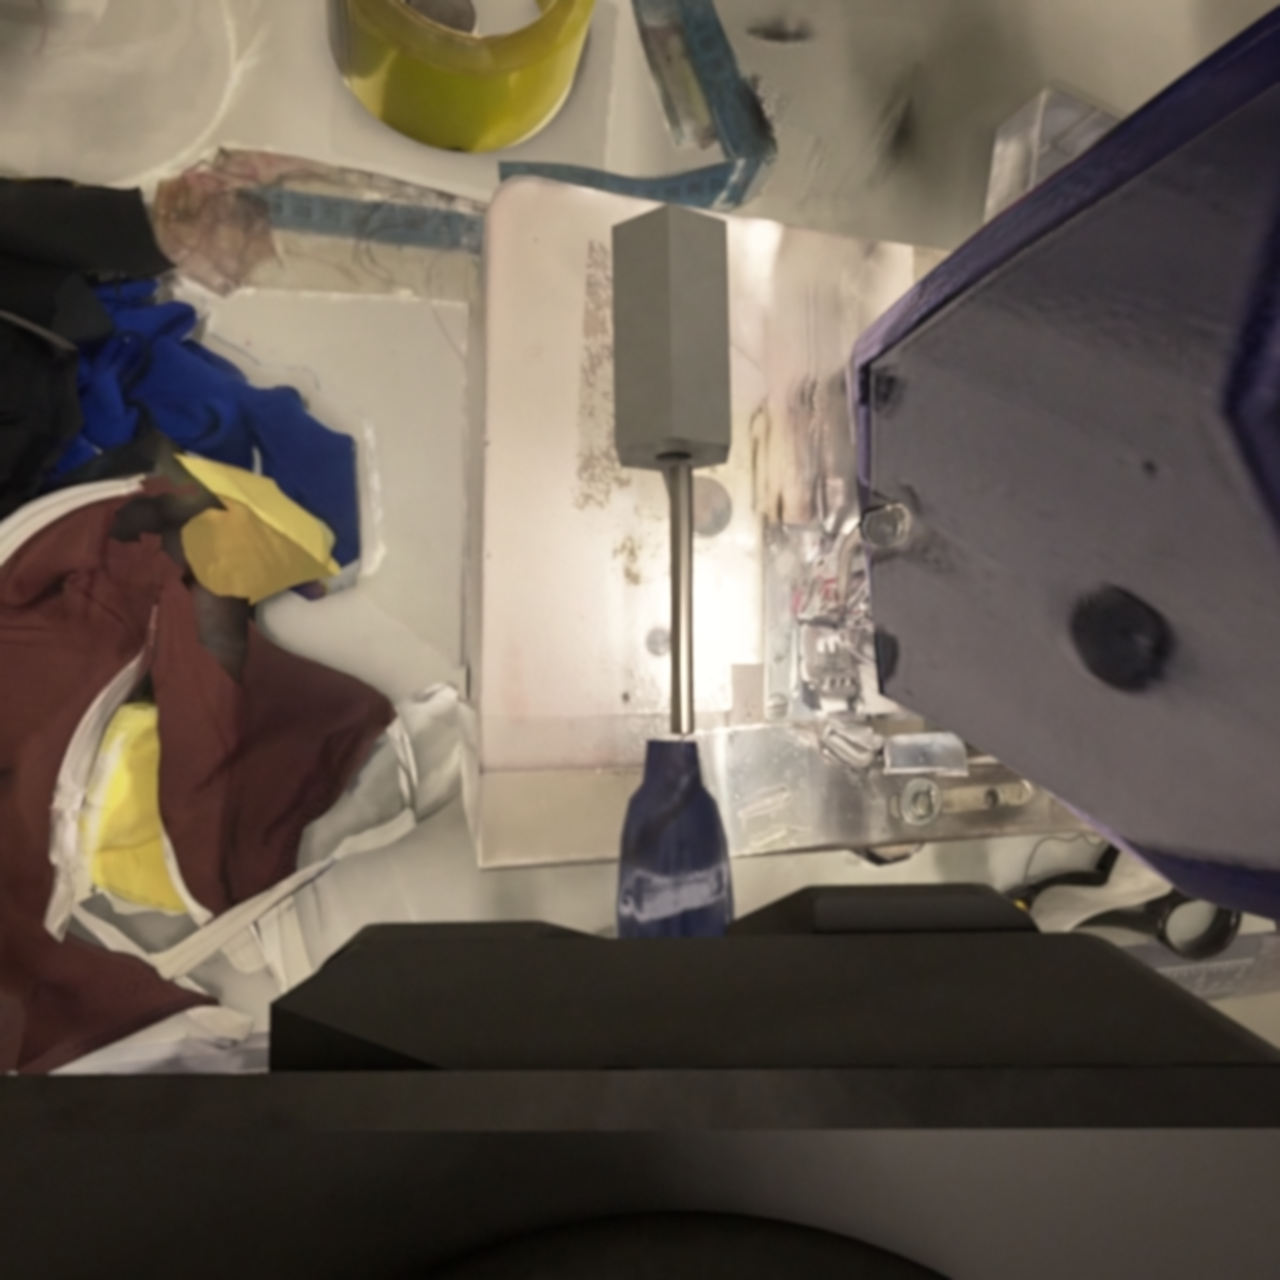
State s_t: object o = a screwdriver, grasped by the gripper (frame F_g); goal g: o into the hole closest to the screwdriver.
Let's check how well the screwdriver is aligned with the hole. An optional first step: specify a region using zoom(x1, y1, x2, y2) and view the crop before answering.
zoom(570, 400, 780, 610)
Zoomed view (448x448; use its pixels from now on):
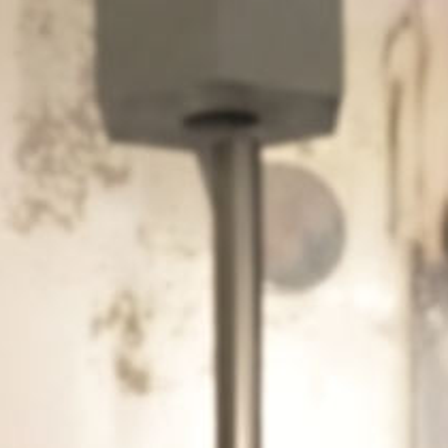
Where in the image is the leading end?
[237, 141]
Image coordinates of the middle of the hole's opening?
[220, 121]
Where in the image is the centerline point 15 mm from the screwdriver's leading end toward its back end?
[239, 302]
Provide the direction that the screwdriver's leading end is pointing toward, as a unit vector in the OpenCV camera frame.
[-0.01, -0.99, 0.10]
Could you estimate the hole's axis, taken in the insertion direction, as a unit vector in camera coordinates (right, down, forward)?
[-0.02, -1.00, 0.05]
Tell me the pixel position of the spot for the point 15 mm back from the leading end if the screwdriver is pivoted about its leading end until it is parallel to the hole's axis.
[240, 304]
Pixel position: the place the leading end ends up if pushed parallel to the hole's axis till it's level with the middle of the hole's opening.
[236, 126]
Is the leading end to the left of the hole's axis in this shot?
No
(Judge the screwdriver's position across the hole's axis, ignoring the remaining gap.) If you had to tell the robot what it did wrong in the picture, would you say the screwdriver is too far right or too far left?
I'd say it's too far right.
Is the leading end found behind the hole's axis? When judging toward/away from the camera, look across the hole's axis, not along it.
Yes
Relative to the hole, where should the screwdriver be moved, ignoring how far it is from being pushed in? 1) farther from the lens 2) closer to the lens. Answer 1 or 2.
2
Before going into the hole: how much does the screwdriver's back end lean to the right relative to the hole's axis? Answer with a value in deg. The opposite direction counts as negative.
0
